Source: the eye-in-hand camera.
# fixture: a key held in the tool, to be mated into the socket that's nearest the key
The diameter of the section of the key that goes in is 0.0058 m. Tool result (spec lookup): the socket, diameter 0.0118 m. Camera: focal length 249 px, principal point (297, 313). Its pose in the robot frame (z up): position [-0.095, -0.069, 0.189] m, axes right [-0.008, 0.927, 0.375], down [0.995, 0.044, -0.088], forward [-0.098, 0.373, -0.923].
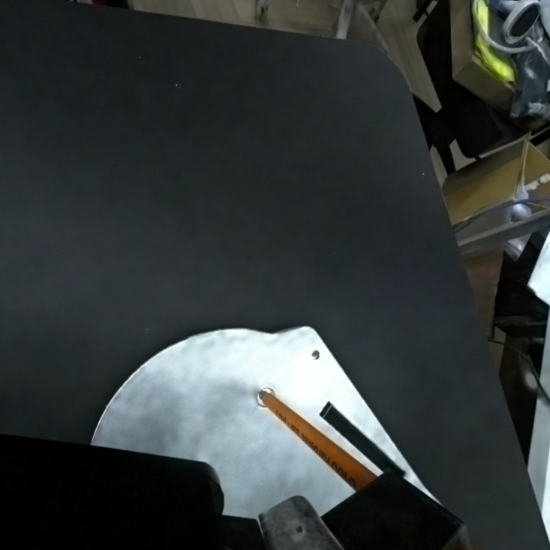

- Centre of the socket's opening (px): (266, 397)
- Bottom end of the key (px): (261, 393)
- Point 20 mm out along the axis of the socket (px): (274, 404)
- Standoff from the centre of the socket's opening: 0.6 mm
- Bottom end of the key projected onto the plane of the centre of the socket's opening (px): (261, 393)
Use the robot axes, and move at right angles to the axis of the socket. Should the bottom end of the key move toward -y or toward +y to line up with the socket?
+y
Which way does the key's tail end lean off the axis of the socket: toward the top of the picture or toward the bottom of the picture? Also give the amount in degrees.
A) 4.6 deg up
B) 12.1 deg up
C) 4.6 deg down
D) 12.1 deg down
C
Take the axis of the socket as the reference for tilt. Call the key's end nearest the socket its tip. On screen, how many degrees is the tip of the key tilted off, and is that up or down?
4.6°, up
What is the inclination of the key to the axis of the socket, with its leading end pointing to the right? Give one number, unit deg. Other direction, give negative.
-5.2
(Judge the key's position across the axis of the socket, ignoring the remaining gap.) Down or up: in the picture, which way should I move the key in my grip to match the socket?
down
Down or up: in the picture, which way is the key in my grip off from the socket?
up
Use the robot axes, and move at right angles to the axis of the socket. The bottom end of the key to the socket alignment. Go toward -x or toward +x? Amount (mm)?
+x, 2.8 mm
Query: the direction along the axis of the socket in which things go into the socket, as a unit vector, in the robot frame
[0.00, 0.00, -1.00]
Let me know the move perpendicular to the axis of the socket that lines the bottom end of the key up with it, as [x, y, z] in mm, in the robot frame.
[2.8, 3.2, 0.0]
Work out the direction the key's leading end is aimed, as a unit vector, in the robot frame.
[-0.08, -0.09, -0.99]
